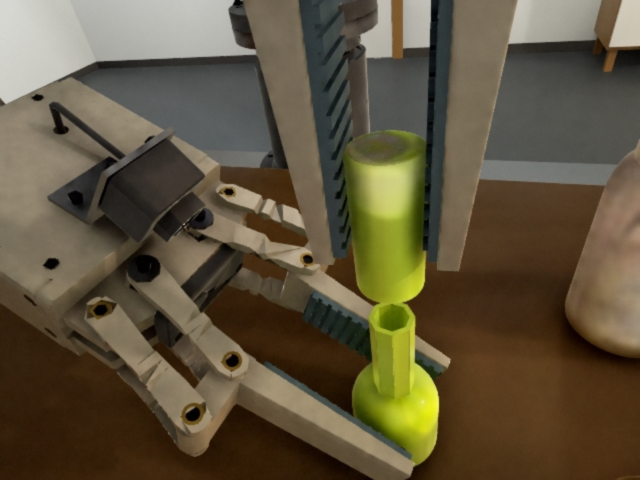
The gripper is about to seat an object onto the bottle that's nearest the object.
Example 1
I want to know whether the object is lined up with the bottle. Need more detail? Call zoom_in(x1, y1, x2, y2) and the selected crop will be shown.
zoom_in(270, 120, 570, 420)
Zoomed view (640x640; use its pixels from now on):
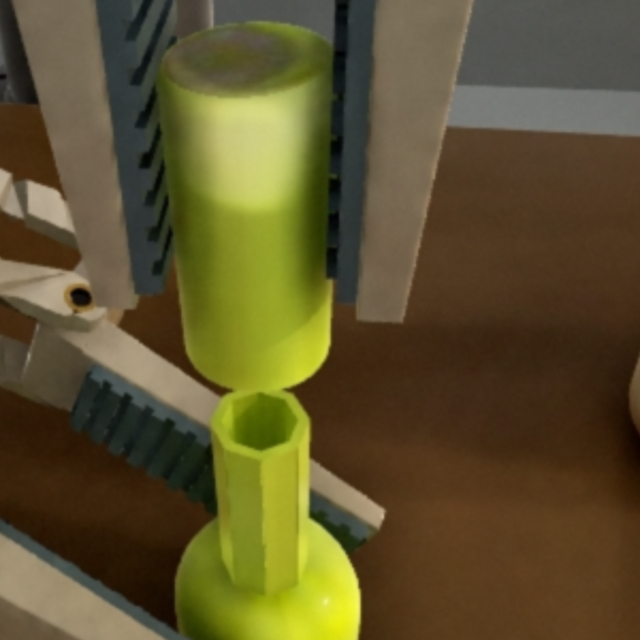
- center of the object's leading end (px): (256, 343)
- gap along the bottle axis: 17 mm
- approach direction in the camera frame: [0.12, 0.77, 0.62]
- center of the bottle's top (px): (259, 420)
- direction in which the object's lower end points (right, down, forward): [0.13, 0.78, 0.61]
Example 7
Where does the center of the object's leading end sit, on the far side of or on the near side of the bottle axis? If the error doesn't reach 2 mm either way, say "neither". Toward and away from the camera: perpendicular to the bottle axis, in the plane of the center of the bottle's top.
near side
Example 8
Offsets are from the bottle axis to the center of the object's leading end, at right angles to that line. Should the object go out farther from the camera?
Yes
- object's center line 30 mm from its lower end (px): (248, 120)
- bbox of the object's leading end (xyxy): [185, 297, 329, 396]
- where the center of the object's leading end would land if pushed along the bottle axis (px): (259, 438)
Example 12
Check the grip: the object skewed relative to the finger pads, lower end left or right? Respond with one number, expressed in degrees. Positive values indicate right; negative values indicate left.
0.4
